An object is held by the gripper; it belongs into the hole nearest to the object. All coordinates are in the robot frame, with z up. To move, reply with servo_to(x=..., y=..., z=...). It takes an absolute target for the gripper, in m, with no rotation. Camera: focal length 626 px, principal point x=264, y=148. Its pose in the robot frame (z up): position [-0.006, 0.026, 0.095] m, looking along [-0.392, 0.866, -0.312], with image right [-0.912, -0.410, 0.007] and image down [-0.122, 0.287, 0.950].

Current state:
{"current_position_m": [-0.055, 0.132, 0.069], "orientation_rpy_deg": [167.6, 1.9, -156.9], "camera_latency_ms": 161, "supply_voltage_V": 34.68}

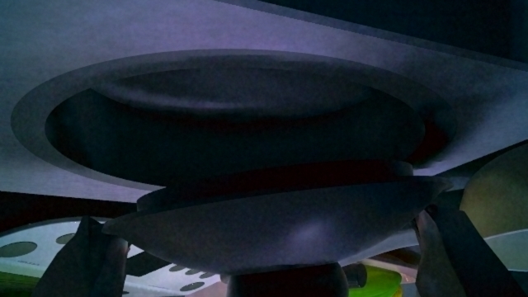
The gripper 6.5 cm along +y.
servo_to(x=-0.055, y=0.197, z=0.069)
